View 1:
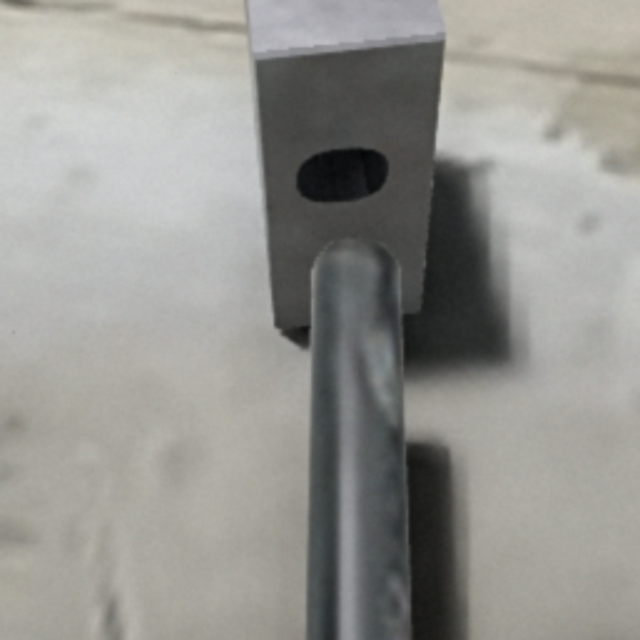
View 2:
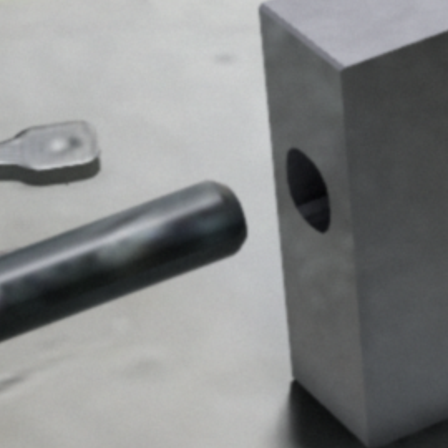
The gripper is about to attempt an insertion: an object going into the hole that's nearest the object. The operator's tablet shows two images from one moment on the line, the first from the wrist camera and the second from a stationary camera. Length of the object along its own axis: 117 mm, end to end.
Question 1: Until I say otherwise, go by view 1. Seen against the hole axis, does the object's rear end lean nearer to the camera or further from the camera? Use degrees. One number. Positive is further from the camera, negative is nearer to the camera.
5

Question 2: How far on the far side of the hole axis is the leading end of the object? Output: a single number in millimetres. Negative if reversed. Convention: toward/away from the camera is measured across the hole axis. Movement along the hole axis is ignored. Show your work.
View 1: leading end at [355, 250], hole at [342, 176]
View 2: leading end at [237, 211], hole at [308, 190]
Let g be the gap along the axis, d the offset away from view 1's camera, and s the offset to the right in view 1
s ≈ 0.1 mm
In view 1 it looks 7.5 mm out along the axis: 0.83 g + 0.55 d = 7.5
In view 2 it looks -0.6 mm across the axis (down is positive): 0.86 d + 0.5 s = -0.6
Solving: g = 9.5 mm, d = -0.8 mm
=> -0.8

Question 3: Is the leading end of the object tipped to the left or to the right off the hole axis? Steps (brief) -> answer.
Leading end at [355, 250]
20 mm back along its center line: [356, 459]
If it were straight, that would be at [388, 450]
The difference has a component of 33.1 px to the left
At about 11.13 px/mm, that's 33.1 / 11.13 = 3.0 mm
Its rear end leans asin(3.0 / 20) = 9° that way, so its leading end points to the right
=> right
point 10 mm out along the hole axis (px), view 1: [355, 258]
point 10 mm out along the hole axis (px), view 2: [234, 218]
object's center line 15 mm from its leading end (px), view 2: [119, 255]
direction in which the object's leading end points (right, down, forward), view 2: [0.91, -0.34, 0.24]
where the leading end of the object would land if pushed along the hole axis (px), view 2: [307, 184]
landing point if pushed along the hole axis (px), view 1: [342, 171]
